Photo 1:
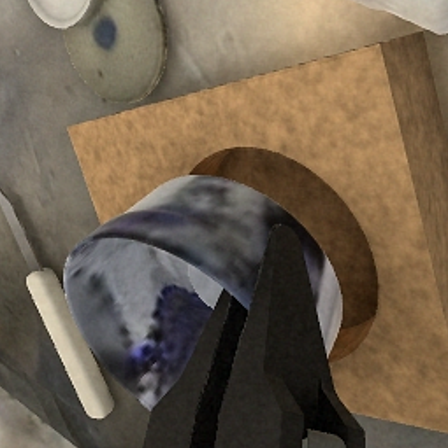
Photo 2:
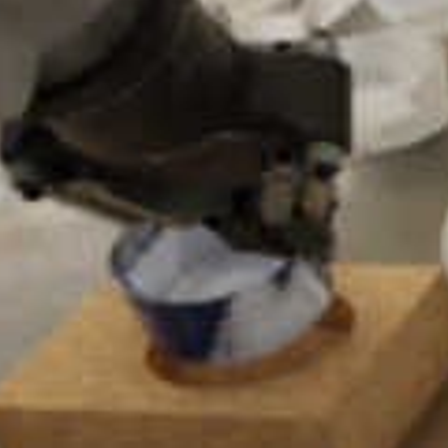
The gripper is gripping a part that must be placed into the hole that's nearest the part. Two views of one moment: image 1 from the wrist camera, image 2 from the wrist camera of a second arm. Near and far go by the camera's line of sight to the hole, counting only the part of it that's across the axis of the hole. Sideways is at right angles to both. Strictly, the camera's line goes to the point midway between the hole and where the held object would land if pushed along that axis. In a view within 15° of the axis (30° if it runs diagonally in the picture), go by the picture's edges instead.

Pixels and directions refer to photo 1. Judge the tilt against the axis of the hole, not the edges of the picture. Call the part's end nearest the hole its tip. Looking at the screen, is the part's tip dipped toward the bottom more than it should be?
No

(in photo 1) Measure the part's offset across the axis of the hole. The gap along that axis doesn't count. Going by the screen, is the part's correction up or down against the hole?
The correction is down on the screen.

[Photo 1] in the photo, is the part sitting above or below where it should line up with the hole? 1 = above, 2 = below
1

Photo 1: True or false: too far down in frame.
False
